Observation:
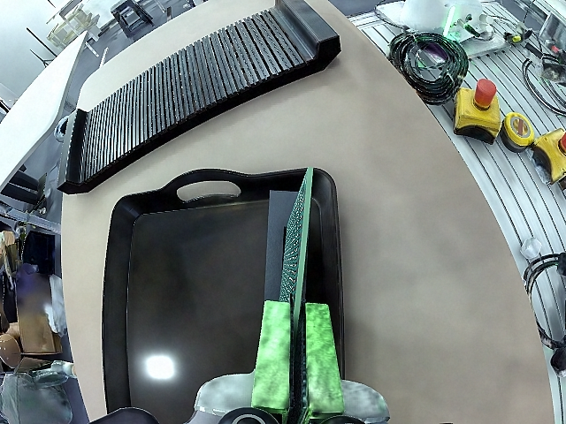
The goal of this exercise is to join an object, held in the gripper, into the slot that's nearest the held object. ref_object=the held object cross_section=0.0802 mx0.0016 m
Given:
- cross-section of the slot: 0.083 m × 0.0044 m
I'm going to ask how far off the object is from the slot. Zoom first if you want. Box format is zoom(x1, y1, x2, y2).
zoom(210, 200, 400, 390)
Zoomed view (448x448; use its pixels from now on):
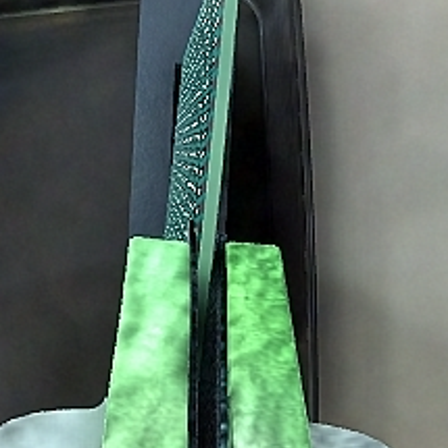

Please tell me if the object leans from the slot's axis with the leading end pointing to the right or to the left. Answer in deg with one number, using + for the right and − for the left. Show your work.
Leading end at (171, 190)
50 mm back along its center line: (179, 203)
If it were straight, that would be at (182, 200)
The difference has a component of 3.4 px to the left
At about 4.49 px/mm, that's 3.4 / 4.49 = 0.8 mm
Its tail end leans asin(0.8 / 50) = 1° that way, so its leading end points to the right
Answer: 1

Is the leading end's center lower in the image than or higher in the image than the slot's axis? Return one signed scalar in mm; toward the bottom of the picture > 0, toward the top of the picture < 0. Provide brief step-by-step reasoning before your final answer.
Leading end at (171, 190), slot at (176, 198)
Gap along the axis ≈ 1.3 mm
Pushed straight in, it lands at (171, 190)
Its miss has a component of 8.5 px toward the top of the picture
Scale that way ≈ 3.27 px/mm
Offset = 8.5 / 3.27 = 2.6 mm
Answer: -2.6

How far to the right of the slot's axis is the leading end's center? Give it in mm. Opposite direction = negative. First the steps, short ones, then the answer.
Leading end at (171, 190), slot at (176, 198)
Gap along the axis ≈ 1.3 mm
Pushed straight in, it lands at (171, 190)
Its miss has a component of 4.5 px to the left
Scale that way ≈ 3.32 px/mm
Offset = 4.5 / 3.32 = 1.4 mm
Answer: -1.4

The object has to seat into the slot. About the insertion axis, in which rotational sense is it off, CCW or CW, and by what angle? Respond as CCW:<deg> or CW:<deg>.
CW:3
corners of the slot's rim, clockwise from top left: (175, 63), (189, 63), (177, 330), (162, 330)
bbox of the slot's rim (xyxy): [162, 63, 189, 330]
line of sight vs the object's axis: 4 deg
